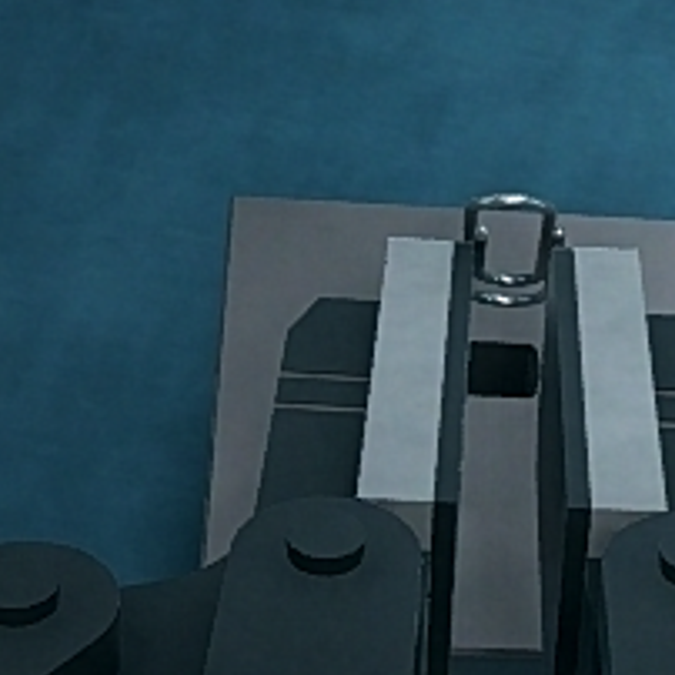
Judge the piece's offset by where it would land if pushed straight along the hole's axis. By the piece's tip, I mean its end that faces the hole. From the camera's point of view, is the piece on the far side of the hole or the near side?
The near side

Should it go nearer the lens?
No

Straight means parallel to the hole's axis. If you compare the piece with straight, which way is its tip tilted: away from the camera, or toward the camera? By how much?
Away from the camera, 14.7 degrees

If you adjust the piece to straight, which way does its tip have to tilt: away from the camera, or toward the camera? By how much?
Toward the camera, 14.7 degrees

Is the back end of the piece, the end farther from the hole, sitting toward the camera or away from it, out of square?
Toward the camera

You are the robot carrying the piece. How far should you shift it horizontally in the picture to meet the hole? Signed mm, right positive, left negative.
-2 mm

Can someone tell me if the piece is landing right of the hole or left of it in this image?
It's landing right of it.
